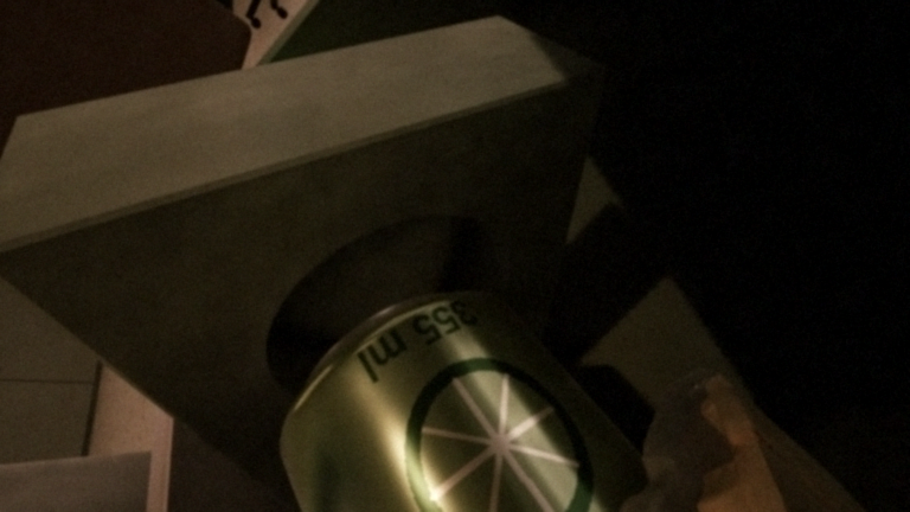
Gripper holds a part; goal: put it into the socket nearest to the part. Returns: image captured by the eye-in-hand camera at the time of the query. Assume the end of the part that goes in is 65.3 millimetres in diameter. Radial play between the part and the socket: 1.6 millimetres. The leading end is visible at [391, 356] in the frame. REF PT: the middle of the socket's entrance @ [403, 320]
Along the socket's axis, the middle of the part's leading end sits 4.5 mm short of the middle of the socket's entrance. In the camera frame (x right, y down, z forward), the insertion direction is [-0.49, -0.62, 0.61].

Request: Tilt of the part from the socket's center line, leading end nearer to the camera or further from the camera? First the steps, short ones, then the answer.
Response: If it were straight, the part would be seen about 59° from end-on
It's seen about 65° from end-on
Its rear end leans 65 - 59 = 6° further from the camera, so its leading end points nearer to the camera
=> nearer

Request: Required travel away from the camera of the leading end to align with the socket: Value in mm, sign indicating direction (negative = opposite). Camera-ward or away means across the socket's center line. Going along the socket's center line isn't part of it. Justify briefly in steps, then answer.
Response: Leading end at [391, 356], socket at [403, 320]
Gap along the axis ≈ 4.5 mm
Pushed straight in, it lands at [385, 343]
Its miss has a component of 11.5 px further from the camera
Scale that way ≈ 2.04 px/mm
Offset = 11.5 / 2.04 = 5.6 mm
=> -5.6

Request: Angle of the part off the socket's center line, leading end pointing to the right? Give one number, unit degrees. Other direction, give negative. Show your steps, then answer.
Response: Leading end at [391, 356]
30 mm back along its center line: [454, 457]
If it were straight, that would be at [444, 460]
The difference has a component of 10.6 px to the right
At about 4.54 px/mm, that's 10.6 / 4.54 = 2.3 mm
Its rear end leans asin(2.3 / 30) = 4° that way, so its leading end points to the left
=> -4

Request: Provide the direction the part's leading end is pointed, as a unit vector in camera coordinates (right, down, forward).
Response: [-0.56, -0.65, 0.51]

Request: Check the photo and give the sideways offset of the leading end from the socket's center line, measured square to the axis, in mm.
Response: 9.2 mm
